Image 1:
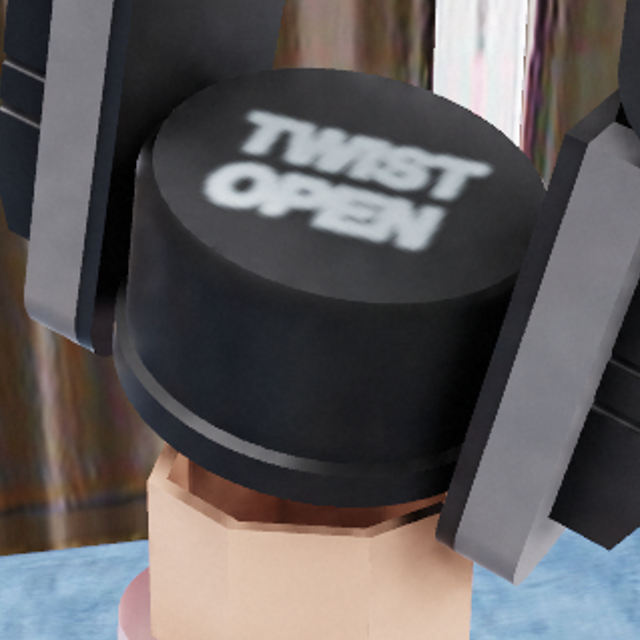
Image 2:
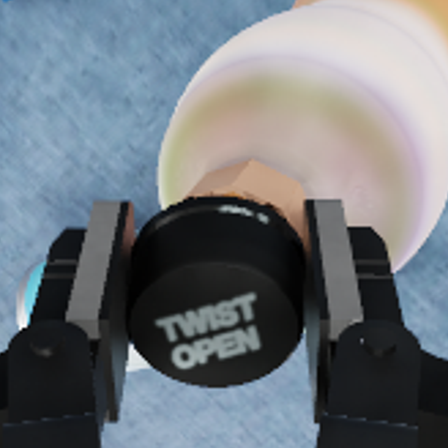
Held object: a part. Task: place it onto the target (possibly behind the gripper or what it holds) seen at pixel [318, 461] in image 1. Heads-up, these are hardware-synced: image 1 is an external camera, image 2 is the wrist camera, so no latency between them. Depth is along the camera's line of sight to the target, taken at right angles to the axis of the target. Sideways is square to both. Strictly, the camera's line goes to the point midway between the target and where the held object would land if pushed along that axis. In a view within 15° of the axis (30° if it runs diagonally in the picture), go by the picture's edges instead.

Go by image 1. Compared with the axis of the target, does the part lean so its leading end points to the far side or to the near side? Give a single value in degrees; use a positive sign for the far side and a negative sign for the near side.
19.1
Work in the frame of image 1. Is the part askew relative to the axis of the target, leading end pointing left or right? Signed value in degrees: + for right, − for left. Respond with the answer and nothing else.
-8.0
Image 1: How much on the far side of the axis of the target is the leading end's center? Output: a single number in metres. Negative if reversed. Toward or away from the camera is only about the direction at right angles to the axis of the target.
0.0006
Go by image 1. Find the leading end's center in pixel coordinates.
[322, 357]
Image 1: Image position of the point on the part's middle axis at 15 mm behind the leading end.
[353, 202]
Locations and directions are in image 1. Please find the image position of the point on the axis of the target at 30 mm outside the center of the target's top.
[323, 90]
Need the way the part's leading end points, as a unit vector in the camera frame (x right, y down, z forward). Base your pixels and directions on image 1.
[-0.15, 0.74, 0.65]
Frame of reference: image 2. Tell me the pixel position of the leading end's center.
[218, 266]
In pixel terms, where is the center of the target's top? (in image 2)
[232, 250]
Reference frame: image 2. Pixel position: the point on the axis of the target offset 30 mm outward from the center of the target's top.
[180, 325]
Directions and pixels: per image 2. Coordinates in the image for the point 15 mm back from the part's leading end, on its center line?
[216, 322]
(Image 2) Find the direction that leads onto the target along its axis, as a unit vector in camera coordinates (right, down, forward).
[0.33, -0.42, 0.85]
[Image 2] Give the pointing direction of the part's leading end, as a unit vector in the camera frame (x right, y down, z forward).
[0.04, -0.63, 0.78]
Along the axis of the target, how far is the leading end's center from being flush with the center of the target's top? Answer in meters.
0.0087 m
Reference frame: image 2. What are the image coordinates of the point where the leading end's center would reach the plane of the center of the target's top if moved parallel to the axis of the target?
[232, 247]
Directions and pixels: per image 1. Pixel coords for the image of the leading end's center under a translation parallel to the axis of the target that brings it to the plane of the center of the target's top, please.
[320, 458]
